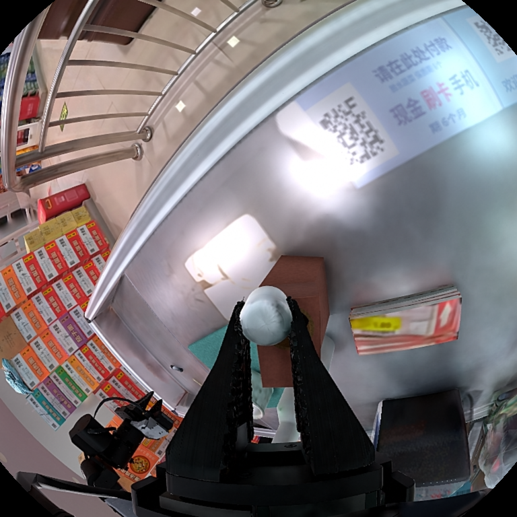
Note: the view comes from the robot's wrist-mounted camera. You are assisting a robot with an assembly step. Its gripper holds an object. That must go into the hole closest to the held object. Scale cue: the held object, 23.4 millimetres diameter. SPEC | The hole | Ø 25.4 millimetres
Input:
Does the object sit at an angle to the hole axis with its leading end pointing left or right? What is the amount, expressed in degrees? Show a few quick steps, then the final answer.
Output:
Leading end at [267, 307]
20 mm back along its center line: [266, 318]
If it were straight, that would be at [262, 322]
The difference has a component of 3.2 px right
At about 2.18 px/mm, that's 3.2 / 2.18 = 1.5 mm
Its tail end leans asin(1.5 / 20) = 4° that way, so its leading end points left
Answer: Left, 4°
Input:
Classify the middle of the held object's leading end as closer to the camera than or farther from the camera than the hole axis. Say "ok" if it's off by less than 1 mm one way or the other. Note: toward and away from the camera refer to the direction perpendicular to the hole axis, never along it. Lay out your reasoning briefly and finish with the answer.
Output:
Leading end at [267, 307], hole at [289, 329]
Gap along the axis ≈ 7.3 mm
Pushed straight in, it lands at [269, 302]
Its miss has a component of 22.5 px closer to the camera
Scale that way ≈ 1.57 px/mm
Offset = 22.5 / 1.57 = 14.3 mm
Answer: Closer
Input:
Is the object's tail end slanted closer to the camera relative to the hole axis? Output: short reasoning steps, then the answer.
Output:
If it were straight, the object would be seen about 22° from end-on
It's seen about 16° from end-on
Its tail end leans 22 - 16 = 6° closer to the camera, so its leading end points farther from the camera
Answer: Yes
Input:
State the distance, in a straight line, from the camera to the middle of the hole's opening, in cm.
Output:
13.6 cm
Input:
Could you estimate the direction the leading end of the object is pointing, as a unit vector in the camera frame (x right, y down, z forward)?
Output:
[0.07, -0.06, 1.00]
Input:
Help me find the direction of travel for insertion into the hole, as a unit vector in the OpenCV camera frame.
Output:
[0.16, -0.15, 0.98]
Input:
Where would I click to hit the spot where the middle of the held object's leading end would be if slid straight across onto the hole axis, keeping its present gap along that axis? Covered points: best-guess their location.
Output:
[288, 334]
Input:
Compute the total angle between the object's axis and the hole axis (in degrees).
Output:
7°
